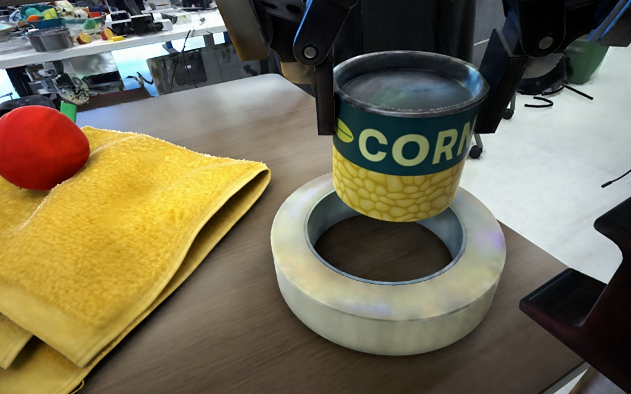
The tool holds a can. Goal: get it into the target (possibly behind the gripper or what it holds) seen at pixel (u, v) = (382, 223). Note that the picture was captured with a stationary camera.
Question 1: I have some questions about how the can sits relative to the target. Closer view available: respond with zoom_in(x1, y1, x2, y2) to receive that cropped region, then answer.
zoom_in(220, 0, 560, 340)
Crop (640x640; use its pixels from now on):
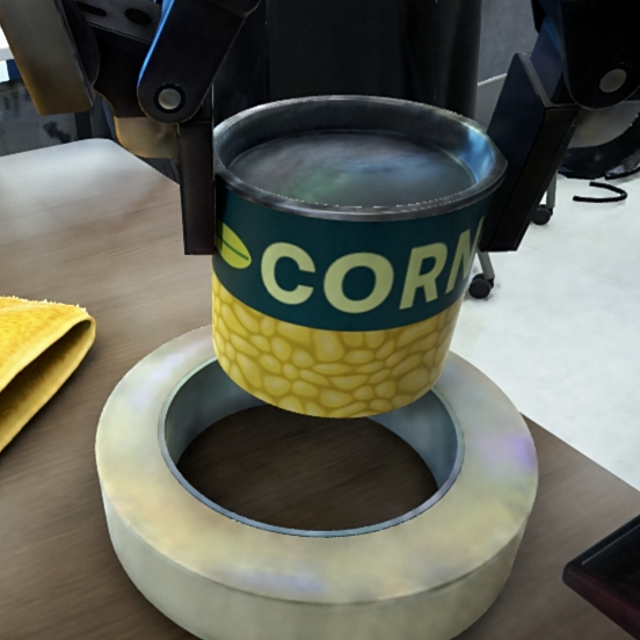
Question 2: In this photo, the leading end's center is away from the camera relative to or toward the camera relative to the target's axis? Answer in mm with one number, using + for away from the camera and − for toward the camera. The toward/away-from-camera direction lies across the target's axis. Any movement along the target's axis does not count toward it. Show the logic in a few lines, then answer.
Leading end at (325, 340), target at (305, 420)
Gap along the axis ≈ 12.7 mm
Pushed straight in, it lands at (323, 376)
Its miss has a component of 45.4 px away from the camera
Scale that way ≈ 2.2 px/mm
Offset = 45.4 / 2.2 = 20.6 mm
Answer: 20.6
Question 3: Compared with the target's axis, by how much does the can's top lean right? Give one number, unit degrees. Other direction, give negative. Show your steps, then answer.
Leading end at (325, 340)
50 mm back along its center line: (347, 169)
If it were straight, that would be at (340, 163)
The difference has a component of 7.2 px right
At about 4.38 px/mm, that's 7.2 / 4.38 = 1.6 mm
Its top leans asin(1.6 / 50) = 2° that way, so its leading end points left
Answer: 2
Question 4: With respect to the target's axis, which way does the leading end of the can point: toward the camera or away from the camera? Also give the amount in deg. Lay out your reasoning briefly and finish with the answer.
Leading end at (325, 340)
50 mm back along its center line: (347, 169)
If it were straight, that would be at (340, 163)
The difference has a component of 5.5 px toward the camera
At about 1.46 px/mm, that's 5.5 / 1.46 = 3.8 mm
Its top leans asin(3.8 / 50) = 4° that way, so its leading end points away from the camera
Answer: away, 4°
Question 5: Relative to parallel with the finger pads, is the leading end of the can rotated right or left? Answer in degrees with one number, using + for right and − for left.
0
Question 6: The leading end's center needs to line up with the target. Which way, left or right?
left
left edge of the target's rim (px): (166, 408)
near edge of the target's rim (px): (296, 531)
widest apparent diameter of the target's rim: 293 px
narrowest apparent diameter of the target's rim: 187 px
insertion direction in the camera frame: [0.06, 0.81, 0.59]
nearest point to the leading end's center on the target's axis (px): (308, 382)
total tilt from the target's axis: 5°
